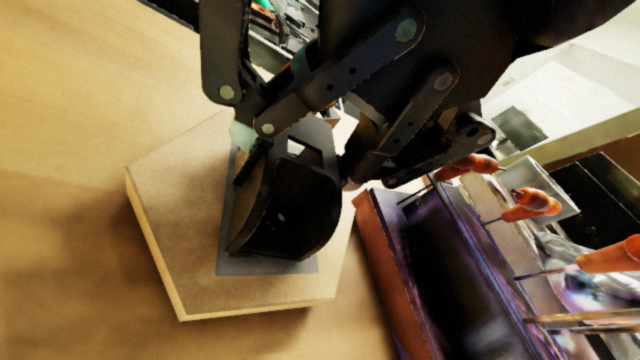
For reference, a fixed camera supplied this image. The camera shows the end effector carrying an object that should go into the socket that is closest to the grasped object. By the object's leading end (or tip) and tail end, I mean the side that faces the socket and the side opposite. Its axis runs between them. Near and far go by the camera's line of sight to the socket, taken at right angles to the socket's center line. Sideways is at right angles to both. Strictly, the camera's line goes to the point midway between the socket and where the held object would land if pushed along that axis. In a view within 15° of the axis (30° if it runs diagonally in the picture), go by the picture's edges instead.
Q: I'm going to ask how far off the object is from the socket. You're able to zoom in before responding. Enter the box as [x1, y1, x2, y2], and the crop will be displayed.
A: [170, 110, 400, 340]
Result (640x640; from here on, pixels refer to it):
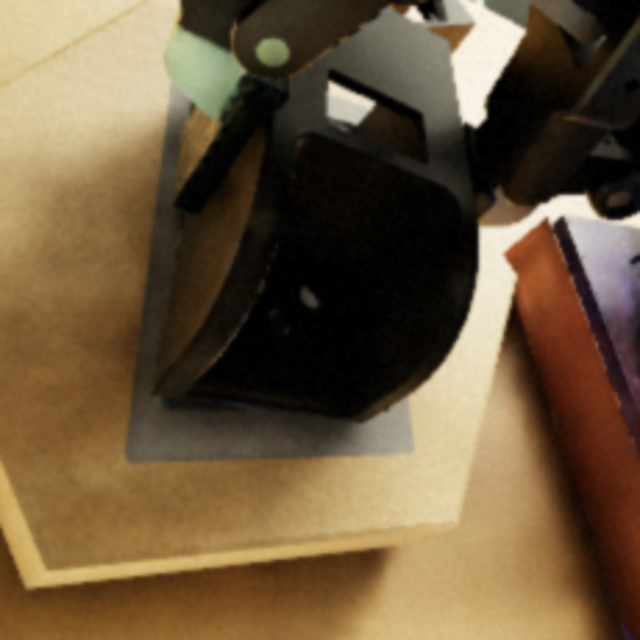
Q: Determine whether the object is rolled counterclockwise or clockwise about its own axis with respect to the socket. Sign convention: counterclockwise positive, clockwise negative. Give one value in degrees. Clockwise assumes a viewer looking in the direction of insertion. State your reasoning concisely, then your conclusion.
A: Across its leading end, its midline runs from [186, 206] to [362, 261]
Matched to the socket, that would run from [185, 214] to [362, 254]
So it's rolled about 5° clockwise
Answer: -5
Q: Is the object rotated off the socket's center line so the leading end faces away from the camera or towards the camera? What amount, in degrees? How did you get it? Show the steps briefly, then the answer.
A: Leading end at [281, 235]
30 mm back along its center line: [349, 165]
If it were straight, that would be at [340, 163]
The difference has a component of 4.8 px away from the camera
At about 3.39 px/mm, that's 4.8 / 3.39 = 1.4 mm
Its tail end leans asin(1.4 / 30) = 3° that way, so its leading end points towards the camera
Answer: towards, 3°
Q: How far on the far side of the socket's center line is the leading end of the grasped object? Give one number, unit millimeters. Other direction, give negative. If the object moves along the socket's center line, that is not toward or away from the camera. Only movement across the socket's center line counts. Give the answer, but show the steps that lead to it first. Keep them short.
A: Leading end at [281, 235], socket at [284, 231]
Gap along the axis ≈ 3.2 mm
Pushed straight in, it lands at [276, 242]
Its miss has a component of 13.7 px towards the camera
Scale that way ≈ 3.36 px/mm
Offset = 13.7 / 3.36 = 4.1 mm
Answer: -4.1
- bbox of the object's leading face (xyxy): [147, 78, 365, 426]
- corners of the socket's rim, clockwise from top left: [193, 75], [358, 125], [390, 413], [161, 408]
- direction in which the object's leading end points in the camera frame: [-0.60, 0.52, 0.61]
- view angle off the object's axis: 41°
